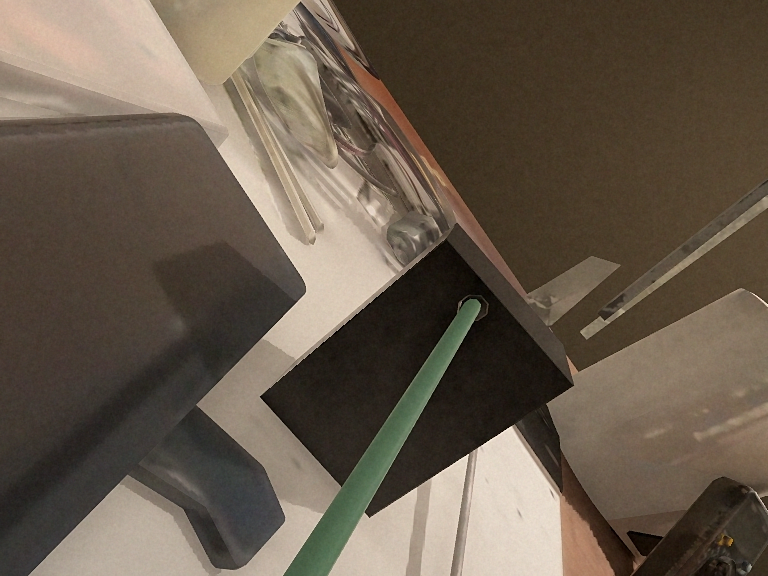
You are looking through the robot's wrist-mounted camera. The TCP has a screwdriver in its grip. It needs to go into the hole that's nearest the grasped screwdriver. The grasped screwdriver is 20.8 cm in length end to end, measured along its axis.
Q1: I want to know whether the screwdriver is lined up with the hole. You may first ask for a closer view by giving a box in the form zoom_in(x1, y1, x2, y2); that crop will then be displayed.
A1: zoom_in(430, 270, 530, 370)
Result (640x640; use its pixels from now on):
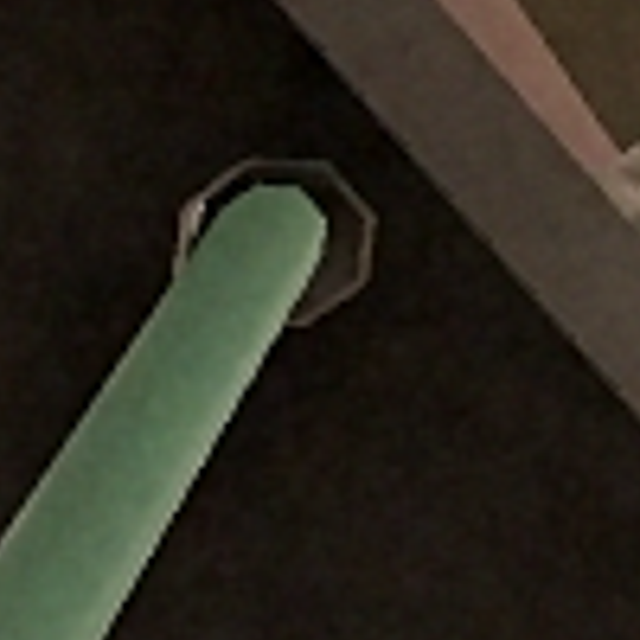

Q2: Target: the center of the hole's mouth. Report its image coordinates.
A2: (274, 245)

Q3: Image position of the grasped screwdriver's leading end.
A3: (270, 232)

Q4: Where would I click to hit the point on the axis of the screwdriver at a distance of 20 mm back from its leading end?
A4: (152, 428)

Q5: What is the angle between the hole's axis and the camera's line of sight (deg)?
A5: 18°

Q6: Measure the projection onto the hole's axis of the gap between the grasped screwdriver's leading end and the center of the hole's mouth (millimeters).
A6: 3.6 mm

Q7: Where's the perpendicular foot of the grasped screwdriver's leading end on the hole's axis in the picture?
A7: (269, 268)

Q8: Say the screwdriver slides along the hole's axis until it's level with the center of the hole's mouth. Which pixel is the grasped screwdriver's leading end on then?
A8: (275, 210)

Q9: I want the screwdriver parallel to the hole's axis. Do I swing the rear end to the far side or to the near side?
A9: near side

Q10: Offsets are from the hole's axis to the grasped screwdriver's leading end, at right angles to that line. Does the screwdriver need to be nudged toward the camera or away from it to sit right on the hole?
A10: Away from it

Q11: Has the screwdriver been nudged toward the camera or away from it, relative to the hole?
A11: Toward it

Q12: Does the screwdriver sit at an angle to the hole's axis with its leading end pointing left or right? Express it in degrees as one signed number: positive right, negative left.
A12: 8

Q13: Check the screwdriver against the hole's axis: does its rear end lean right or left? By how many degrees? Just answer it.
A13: left, 8°

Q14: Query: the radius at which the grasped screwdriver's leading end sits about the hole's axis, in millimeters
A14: 1.7 mm
